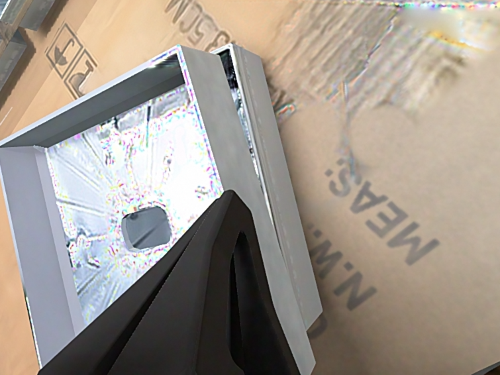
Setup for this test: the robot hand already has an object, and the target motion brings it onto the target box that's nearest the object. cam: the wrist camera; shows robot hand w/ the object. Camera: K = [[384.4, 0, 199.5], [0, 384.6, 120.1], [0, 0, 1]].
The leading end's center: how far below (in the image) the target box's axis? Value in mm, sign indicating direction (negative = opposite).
11.7
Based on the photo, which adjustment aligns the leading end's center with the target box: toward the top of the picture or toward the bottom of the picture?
up
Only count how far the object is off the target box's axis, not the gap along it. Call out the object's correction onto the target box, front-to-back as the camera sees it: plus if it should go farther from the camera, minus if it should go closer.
+1.7 mm
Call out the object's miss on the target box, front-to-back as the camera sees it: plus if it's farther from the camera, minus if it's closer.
-1.7 mm
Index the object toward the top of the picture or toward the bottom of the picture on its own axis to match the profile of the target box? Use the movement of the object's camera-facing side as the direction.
down
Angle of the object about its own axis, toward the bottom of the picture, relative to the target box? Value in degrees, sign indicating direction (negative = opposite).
-3
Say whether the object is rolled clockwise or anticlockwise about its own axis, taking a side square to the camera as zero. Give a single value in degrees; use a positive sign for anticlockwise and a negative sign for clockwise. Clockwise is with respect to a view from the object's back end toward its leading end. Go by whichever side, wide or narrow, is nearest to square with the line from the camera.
-5
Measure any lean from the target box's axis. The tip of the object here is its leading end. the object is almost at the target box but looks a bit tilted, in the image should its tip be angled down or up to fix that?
its tip should be angled down.
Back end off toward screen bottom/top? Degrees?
Toward screen bottom, 5°
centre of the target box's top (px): (153,203)
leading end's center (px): (149,227)
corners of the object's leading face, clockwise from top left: (43,141), (220,54), (316,364), (93,365)
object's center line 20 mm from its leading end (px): (121,238)
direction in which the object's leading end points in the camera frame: [0.53, -0.01, 0.85]
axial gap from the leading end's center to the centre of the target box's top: 8.1 mm
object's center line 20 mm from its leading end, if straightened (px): (120,234)
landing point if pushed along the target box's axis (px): (159,225)
